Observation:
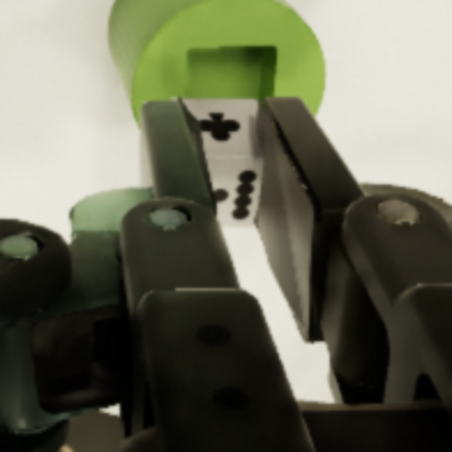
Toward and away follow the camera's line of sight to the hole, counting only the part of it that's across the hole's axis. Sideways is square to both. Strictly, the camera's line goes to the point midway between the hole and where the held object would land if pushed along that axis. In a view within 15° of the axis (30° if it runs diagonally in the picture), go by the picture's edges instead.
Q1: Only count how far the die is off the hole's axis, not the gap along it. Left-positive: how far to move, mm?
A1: -7.4 mm

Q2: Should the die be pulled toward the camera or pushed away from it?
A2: pushed

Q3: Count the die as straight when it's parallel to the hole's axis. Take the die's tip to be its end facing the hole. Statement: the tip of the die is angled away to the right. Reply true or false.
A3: true

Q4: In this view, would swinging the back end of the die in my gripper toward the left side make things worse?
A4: Yes

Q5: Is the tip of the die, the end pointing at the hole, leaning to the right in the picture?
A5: Yes

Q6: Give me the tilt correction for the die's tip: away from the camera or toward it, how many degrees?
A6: Away from the camera, 11°
